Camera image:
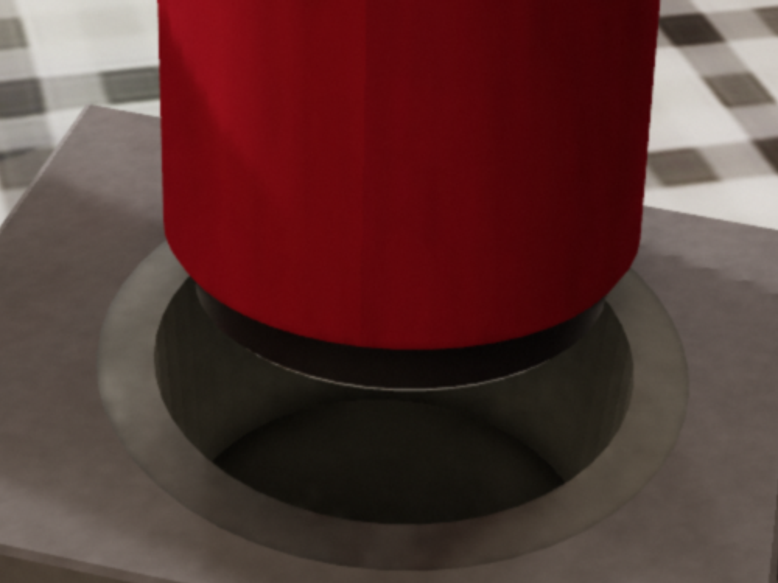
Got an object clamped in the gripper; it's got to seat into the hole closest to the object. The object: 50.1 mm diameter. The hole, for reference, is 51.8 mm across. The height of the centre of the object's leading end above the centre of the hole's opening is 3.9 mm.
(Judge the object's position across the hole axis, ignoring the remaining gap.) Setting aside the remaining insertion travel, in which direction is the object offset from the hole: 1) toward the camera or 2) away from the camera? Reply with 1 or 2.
2

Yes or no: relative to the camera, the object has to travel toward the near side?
Yes

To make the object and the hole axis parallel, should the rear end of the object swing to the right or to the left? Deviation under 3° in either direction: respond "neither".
neither

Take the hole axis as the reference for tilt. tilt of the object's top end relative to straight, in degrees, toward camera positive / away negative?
-8°

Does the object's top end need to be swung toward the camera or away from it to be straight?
The top end needs to be swung toward the camera.

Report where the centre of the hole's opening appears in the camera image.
[396, 349]

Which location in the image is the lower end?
[401, 281]

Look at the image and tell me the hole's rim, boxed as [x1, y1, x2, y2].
[155, 208, 633, 524]

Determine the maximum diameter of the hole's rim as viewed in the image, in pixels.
479 px

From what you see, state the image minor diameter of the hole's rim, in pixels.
315 px

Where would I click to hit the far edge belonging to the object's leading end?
[407, 189]

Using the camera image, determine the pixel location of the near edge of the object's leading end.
[394, 395]

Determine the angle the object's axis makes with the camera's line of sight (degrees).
61°

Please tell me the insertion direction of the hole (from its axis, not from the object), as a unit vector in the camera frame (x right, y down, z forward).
[-0.06, 0.65, 0.76]

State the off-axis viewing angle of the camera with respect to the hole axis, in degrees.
50°

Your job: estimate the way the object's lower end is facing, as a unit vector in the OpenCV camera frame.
[-0.04, 0.75, 0.66]

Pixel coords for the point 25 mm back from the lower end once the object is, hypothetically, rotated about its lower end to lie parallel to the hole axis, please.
[413, 73]

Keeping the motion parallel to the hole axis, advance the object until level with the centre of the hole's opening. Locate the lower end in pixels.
[399, 310]
